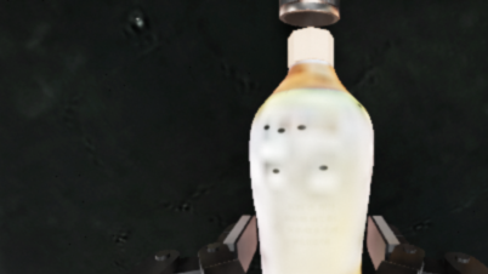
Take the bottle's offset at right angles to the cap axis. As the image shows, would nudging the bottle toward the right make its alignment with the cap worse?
Yes
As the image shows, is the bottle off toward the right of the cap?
Yes
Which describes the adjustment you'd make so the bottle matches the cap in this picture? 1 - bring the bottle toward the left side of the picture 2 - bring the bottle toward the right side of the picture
1
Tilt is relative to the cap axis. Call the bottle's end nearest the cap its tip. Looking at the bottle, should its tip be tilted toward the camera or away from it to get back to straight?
toward
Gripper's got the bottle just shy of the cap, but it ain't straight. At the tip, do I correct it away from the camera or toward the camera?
Toward
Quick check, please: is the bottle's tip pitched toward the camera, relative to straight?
No
